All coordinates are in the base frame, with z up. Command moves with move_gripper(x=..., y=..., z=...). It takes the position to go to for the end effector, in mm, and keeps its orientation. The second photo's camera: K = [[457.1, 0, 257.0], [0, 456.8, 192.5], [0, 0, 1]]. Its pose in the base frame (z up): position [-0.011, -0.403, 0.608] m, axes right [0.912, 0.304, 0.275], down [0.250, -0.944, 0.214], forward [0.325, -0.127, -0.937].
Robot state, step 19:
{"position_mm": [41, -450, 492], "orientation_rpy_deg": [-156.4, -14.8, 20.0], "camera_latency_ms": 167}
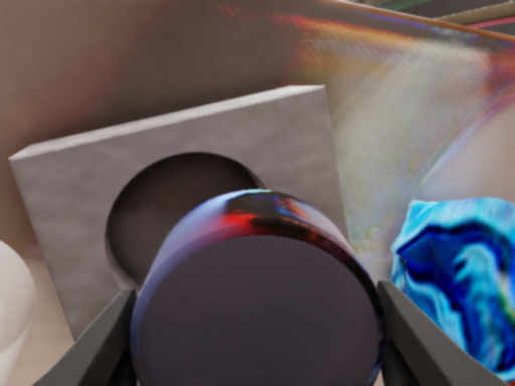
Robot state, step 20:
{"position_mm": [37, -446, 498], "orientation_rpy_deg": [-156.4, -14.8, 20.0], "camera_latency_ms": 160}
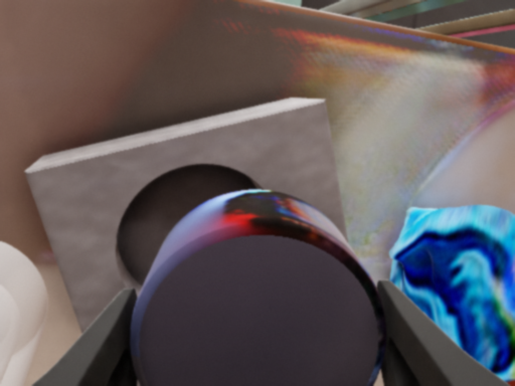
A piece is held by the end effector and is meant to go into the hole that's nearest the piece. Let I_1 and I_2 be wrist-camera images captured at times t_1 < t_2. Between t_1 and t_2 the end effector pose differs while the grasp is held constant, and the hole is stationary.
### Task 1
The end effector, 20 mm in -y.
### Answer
move_gripper(x=37, y=-466, z=498)
